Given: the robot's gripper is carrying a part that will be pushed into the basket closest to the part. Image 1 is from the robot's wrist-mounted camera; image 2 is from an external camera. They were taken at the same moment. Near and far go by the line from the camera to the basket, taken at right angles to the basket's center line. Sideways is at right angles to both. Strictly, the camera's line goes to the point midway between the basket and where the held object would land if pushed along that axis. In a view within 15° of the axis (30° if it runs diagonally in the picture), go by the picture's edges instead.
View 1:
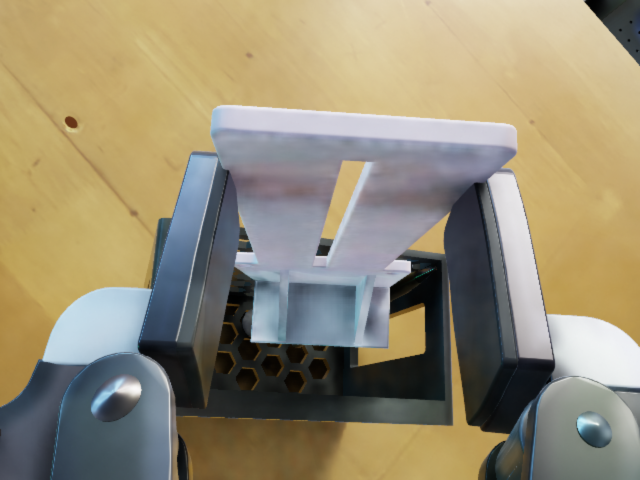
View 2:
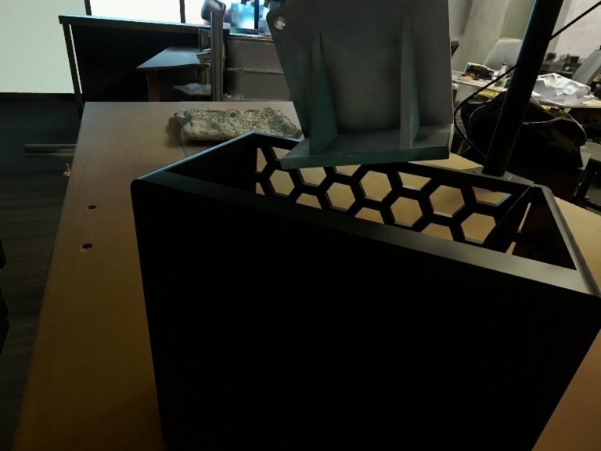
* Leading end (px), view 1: [321, 310]
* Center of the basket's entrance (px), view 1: [313, 316]
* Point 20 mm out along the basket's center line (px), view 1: [329, 308]
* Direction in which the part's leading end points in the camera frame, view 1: [-0.05, 0.20, 0.98]
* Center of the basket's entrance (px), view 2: [363, 179]
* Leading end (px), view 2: [368, 150]
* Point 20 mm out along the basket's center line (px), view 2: [372, 124]
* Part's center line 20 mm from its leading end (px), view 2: [360, 92]
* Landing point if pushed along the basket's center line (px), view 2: [363, 179]
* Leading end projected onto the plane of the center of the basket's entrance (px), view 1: [313, 314]
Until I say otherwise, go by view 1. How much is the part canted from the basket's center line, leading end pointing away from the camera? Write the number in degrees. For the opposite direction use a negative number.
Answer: 16
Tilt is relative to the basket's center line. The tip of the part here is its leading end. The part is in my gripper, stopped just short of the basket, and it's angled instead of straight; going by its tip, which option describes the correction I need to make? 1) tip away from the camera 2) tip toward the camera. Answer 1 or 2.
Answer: 2
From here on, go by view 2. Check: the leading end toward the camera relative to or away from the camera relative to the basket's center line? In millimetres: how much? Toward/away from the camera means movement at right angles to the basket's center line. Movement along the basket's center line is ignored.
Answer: 0.9 mm away
